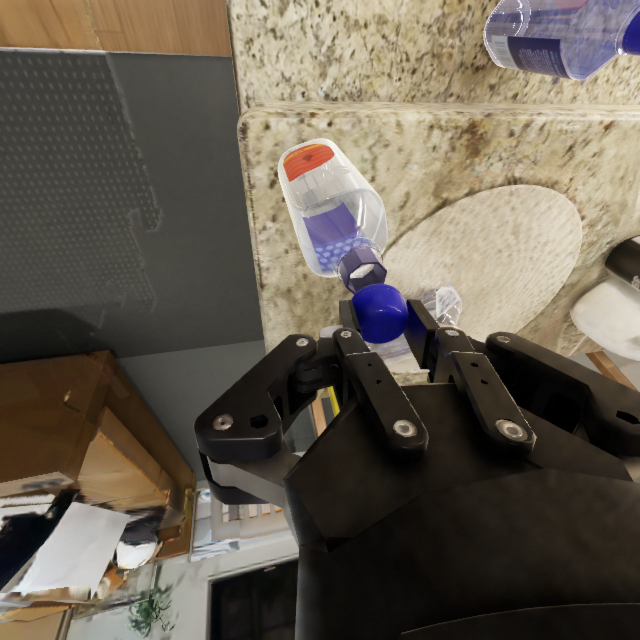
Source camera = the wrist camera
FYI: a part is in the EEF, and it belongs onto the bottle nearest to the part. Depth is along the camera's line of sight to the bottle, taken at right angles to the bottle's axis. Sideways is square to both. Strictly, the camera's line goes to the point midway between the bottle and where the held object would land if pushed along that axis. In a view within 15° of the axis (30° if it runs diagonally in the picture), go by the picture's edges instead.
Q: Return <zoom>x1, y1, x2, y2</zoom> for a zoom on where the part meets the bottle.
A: <zoom>310, 240, 420, 350</zoom>
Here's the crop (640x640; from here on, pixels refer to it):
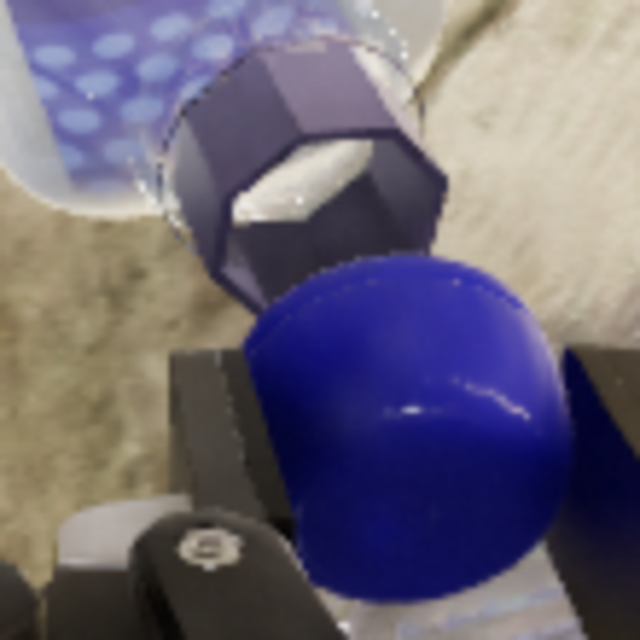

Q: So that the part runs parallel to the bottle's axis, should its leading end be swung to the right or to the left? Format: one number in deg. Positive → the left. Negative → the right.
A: 10

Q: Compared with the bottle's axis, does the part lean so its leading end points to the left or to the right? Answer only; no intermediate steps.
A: Right

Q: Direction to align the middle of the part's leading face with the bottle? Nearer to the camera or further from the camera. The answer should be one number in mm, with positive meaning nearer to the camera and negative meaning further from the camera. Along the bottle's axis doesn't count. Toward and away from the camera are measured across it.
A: 5.1

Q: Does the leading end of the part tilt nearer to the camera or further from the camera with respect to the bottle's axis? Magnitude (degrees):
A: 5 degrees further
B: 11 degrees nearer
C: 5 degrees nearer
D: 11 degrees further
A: A

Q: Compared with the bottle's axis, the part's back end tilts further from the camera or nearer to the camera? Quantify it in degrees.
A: Nearer, 5 degrees

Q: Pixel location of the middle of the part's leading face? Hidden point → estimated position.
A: (383, 369)

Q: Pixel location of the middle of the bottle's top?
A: (329, 230)

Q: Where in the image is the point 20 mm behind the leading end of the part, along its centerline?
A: (414, 514)

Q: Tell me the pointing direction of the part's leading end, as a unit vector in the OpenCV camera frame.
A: [-0.01, -0.71, 0.71]

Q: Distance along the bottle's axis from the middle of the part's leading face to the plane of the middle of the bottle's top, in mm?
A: 16.4 mm

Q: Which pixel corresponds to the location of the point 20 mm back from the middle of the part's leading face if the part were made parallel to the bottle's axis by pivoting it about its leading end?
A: (457, 511)

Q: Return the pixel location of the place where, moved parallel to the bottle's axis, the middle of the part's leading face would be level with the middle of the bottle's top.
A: (331, 269)
